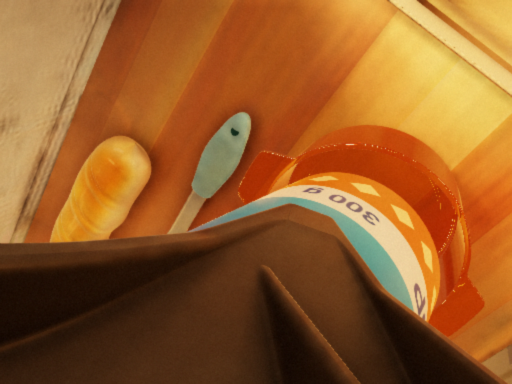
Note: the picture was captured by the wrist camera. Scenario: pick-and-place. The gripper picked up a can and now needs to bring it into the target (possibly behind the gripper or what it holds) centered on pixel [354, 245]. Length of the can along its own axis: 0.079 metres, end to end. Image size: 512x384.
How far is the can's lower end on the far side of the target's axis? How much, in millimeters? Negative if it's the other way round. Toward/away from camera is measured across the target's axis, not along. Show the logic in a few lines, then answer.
Leading end at [340, 264], target at [354, 245]
Gap along the axis ≈ 24.5 mm
Pushed straight in, it lands at [352, 232]
Its miss has a component of 12.4 px to the near side
Scale that way ≈ 2.19 px/mm
Offset = 12.4 / 2.19 = 5.7 mm
Final answer: -5.7

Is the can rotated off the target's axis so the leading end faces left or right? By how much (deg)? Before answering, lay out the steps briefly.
Leading end at [340, 264]
10 mm back along its center line: [330, 274]
If it were straight, that would be at [334, 279]
The difference has a component of 6.0 px left
At about 3.11 px/mm, that's 6.0 / 3.11 = 1.9 mm
Its tail end leans asin(1.9 / 10) = 11° that way, so its leading end points right
Final answer: right, 11 deg

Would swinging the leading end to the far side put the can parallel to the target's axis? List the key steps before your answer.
Leading end at [340, 264]
10 mm back along its center line: [330, 274]
If it were straight, that would be at [334, 279]
The difference has a component of 2.7 px to the near side
At about 2.5 px/mm, that's 2.7 / 2.5 = 1.1 mm
Its tail end leans asin(1.1 / 10) = 6° that way, so its leading end points to the far side
Final answer: no

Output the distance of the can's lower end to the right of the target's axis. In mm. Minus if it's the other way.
-2.3

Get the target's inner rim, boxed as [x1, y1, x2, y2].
[259, 150, 464, 328]

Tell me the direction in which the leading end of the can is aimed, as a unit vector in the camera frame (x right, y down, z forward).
[0.50, -0.22, 0.84]

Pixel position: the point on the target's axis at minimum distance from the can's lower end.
[342, 279]
